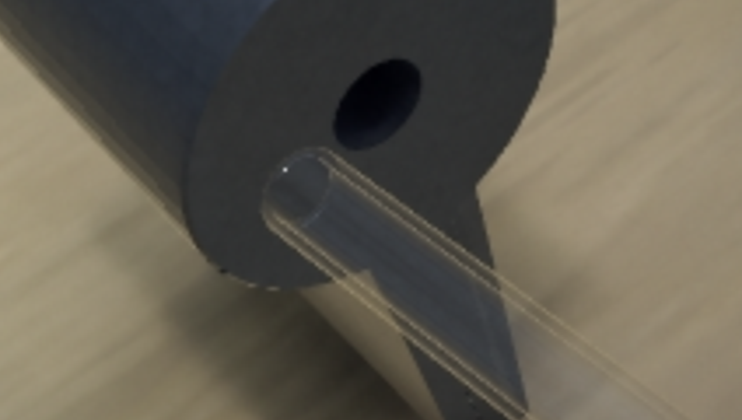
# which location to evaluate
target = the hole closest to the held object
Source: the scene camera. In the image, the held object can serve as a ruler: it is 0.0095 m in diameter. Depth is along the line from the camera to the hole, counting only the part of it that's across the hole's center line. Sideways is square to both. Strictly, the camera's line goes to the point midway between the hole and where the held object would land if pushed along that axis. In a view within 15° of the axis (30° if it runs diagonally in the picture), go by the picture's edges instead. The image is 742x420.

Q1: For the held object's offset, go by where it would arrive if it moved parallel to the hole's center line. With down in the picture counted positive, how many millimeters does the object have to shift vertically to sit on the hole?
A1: -11.4 mm
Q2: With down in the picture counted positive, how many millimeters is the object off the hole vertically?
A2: 11.4 mm
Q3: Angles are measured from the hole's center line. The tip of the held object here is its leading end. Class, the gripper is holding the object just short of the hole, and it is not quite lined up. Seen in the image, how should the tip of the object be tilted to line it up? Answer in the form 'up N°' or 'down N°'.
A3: up 5°
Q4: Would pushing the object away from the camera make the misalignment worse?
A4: No
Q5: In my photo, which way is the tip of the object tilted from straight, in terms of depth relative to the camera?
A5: Away from the camera
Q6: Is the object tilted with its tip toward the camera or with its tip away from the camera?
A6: It's tilted 3° with its tip away from the camera.
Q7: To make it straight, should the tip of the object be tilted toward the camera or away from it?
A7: The tip should be tilted 3° toward the camera.
